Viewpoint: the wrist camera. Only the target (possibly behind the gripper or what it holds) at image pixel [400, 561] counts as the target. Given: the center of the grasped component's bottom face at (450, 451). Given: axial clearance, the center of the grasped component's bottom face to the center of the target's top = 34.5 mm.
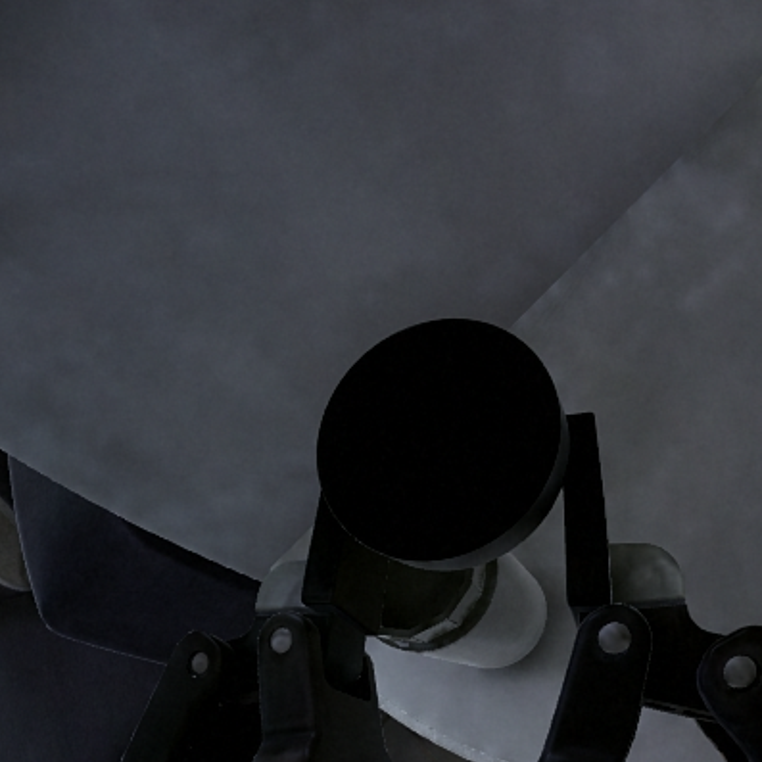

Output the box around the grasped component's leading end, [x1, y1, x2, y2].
[344, 347, 569, 571]
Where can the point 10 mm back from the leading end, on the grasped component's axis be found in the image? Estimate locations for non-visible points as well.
(431, 431)
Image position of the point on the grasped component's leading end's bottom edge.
(453, 571)
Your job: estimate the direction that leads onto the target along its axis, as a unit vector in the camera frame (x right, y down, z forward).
[0.32, 0.52, 0.79]
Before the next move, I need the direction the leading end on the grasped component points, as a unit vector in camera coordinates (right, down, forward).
[0.31, 0.45, 0.84]
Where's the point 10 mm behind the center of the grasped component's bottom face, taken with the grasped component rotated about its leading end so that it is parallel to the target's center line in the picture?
(431, 427)
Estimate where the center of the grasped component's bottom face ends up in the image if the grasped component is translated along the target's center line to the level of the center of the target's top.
(496, 510)
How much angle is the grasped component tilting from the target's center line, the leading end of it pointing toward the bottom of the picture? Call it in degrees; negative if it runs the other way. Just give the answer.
-4.7
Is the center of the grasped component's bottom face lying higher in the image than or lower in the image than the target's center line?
higher
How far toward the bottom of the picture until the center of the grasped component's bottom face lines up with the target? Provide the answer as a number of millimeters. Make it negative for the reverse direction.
10.7
